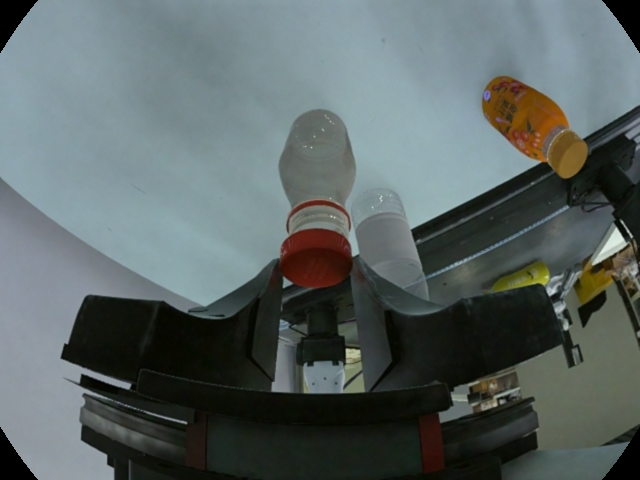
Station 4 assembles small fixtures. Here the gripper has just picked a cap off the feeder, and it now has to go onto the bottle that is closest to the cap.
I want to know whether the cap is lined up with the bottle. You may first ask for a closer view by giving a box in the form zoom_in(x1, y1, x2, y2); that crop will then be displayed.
zoom_in(250, 180, 370, 300)
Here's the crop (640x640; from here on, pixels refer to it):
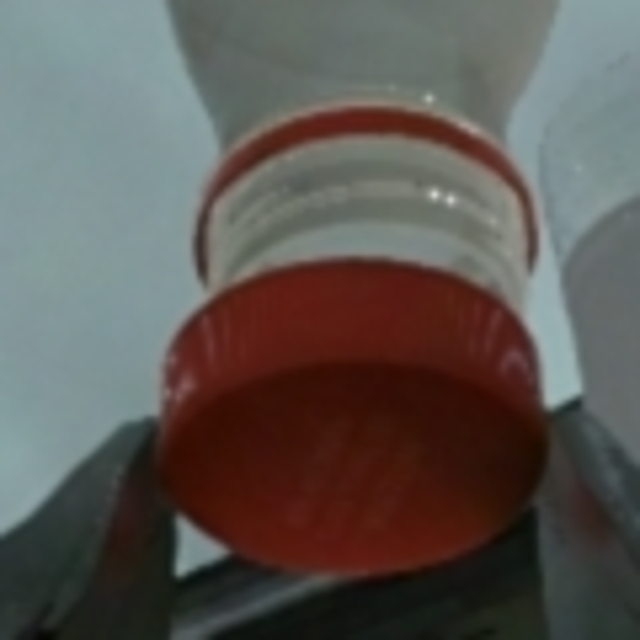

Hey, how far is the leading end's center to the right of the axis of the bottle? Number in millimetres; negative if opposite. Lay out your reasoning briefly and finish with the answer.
Leading end at (351, 387), bottle at (369, 329)
Gap along the axis ≈ 9.6 mm
Pushed straight on, it lands at (349, 317)
Its miss has a component of 18.8 px left
Scale that way ≈ 9.09 px/mm
Offset = 18.8 / 9.09 = 2.1 mm
Answer: -2.1

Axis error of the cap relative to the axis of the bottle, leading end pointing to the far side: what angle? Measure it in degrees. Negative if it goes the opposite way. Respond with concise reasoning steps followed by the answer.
Leading end at (351, 387)
10 mm back along its center line: (354, 465)
If it were straight, that would be at (353, 466)
The difference has a component of 0.9 px to the near side
At about 5.52 px/mm, that's 0.9 / 5.52 = 0.2 mm
Its tail end leans asin(0.2 / 10) = 1° that way, so its leading end points to the far side
Answer: +1
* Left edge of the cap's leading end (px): (162, 393)
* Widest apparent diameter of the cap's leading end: 381 px
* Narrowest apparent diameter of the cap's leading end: 236 px
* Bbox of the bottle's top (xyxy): [214, 222, 523, 419]
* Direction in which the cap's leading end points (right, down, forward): [-0.03, -0.76, 0.65]
